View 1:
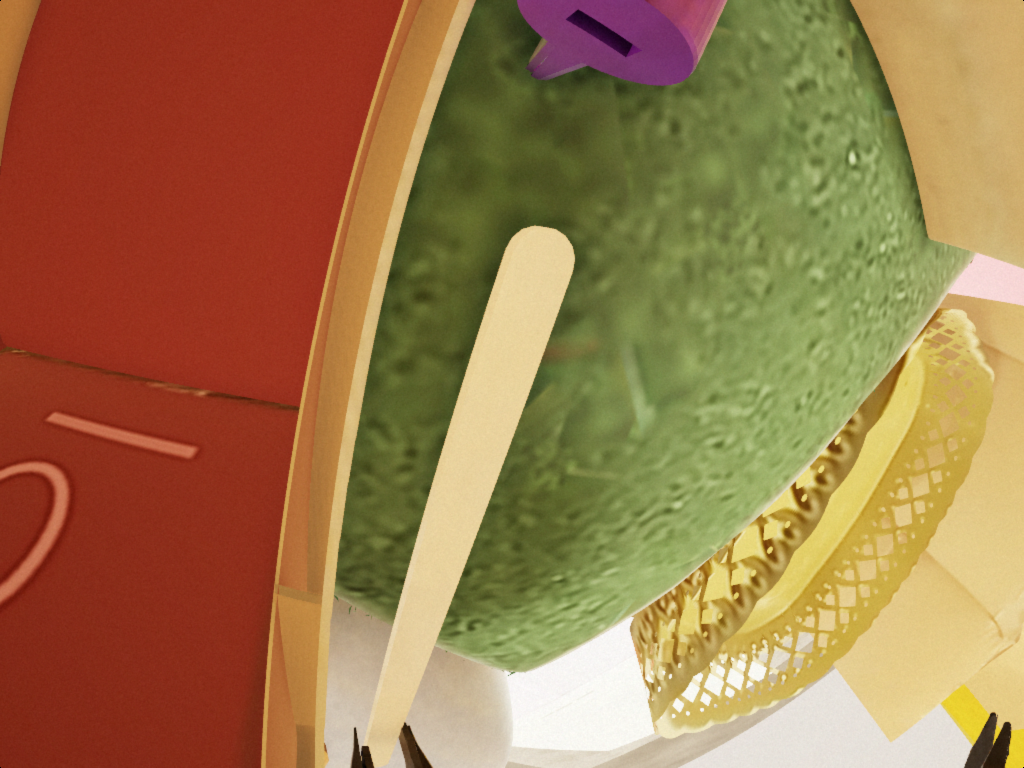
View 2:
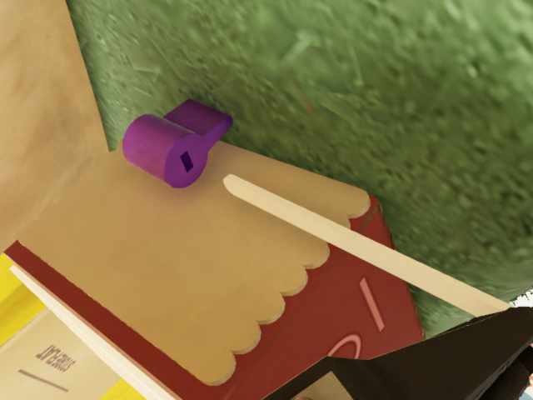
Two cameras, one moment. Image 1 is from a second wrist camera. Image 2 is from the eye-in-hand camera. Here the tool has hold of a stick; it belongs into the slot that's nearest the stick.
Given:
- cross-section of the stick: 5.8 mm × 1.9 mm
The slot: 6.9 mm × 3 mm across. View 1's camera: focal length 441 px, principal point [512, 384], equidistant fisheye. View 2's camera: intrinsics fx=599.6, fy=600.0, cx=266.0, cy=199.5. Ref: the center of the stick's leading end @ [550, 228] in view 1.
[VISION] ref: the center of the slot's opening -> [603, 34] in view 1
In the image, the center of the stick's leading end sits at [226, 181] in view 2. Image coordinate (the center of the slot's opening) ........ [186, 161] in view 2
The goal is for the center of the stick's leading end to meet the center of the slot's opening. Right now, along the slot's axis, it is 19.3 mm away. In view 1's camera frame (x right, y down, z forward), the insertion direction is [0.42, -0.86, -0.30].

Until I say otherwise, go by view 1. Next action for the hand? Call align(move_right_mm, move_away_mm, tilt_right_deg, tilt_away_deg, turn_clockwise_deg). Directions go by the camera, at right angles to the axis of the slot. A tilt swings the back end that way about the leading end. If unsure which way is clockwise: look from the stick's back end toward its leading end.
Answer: align(-3.5, 0.7, -7, 1, -3)
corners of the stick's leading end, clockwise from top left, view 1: [520, 218], [529, 219], [579, 238], [570, 236]
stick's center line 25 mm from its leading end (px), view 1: [466, 476]
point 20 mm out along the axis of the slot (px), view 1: [509, 218]
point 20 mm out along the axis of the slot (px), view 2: [234, 186]
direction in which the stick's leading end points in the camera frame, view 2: [-0.69, -0.33, 0.64]
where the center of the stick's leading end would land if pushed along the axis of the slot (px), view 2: [179, 157]
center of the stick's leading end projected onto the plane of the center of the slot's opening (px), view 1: [640, 48]
